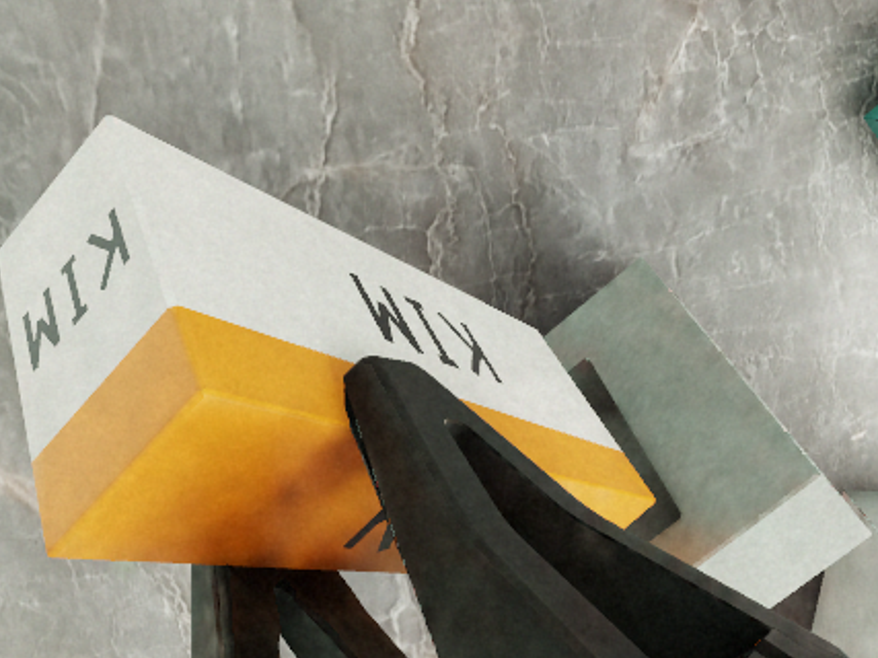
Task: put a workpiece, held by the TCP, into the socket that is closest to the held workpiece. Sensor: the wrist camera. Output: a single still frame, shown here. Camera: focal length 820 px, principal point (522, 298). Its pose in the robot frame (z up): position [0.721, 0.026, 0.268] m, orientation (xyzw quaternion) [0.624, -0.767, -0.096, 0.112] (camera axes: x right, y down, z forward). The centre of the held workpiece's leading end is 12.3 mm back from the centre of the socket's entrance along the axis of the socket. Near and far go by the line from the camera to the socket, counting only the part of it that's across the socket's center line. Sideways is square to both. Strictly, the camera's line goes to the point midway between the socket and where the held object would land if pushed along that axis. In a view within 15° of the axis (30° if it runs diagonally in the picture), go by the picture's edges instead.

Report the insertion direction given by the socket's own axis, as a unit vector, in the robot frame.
[-0.81, -0.46, -0.38]
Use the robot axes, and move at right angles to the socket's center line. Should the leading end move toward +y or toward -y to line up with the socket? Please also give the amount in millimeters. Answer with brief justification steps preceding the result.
Move toward the bottom of the picture ≈ -0.4 mm, along [-0.57, 0.76, 0.31]
Move away from the viewer ≈ -0.1 mm, along [0.15, 0.46, -0.87]
y: -0.4 × 0.76 + -0.1 × 0.46 = -0.4 mm
=> -y, 0.4 mm
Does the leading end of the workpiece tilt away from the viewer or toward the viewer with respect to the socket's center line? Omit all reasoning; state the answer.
away
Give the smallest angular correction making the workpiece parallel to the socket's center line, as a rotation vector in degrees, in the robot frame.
[-7, 17, -5]
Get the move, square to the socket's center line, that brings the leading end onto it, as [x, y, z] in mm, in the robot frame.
[0.2, -0.3, 0.0]
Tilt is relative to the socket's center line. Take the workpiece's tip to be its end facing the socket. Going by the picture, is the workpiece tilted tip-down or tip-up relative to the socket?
tip-up
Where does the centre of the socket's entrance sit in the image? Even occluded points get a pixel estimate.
(577, 468)
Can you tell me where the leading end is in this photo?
(549, 447)
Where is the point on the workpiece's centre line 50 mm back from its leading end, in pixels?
(419, 409)
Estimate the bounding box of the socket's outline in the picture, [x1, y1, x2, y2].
[495, 355, 683, 605]
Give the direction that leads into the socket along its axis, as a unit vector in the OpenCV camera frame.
[0.59, 0.56, 0.59]
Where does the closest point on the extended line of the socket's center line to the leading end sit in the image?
(550, 446)
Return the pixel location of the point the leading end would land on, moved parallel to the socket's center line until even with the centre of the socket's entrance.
(576, 469)
